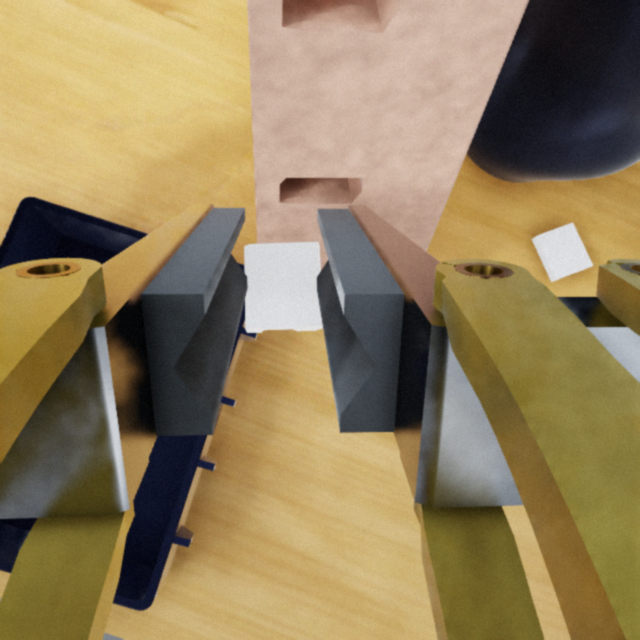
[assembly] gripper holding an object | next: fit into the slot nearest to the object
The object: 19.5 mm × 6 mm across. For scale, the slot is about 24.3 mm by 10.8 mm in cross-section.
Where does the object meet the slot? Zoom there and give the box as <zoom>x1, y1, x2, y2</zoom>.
<zoom>110, 130, 390, 410</zoom>
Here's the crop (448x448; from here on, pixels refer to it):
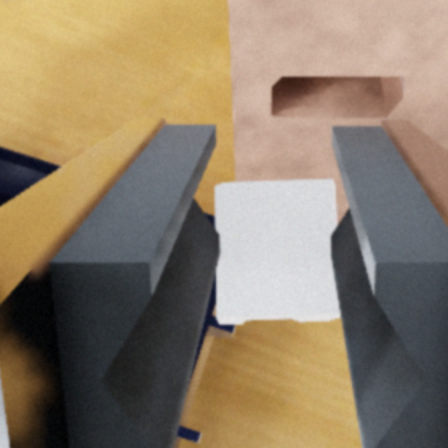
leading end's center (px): (275, 187)
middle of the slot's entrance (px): (337, 97)
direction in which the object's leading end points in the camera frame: [-0.04, -0.98, 0.21]
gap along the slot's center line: 23 mm
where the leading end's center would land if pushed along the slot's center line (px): (270, 81)
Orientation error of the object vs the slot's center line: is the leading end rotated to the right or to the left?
right
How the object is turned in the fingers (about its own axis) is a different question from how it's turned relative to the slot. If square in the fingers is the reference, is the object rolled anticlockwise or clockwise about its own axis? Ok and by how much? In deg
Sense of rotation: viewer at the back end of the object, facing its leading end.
1.8° anticlockwise
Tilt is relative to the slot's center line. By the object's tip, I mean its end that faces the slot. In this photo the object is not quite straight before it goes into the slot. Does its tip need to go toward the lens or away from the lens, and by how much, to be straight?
Away from the lens, 17.3°
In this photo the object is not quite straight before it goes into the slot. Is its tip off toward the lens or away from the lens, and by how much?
Toward the lens, 17.3°
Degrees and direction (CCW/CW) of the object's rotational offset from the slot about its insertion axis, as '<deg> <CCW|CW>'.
4.1 CCW
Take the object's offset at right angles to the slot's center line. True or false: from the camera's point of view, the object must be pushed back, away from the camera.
True
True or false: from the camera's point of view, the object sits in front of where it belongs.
True
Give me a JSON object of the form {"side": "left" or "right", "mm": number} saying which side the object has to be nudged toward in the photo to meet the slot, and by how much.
{"side": "right", "mm": 12}
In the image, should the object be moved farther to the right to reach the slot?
Yes
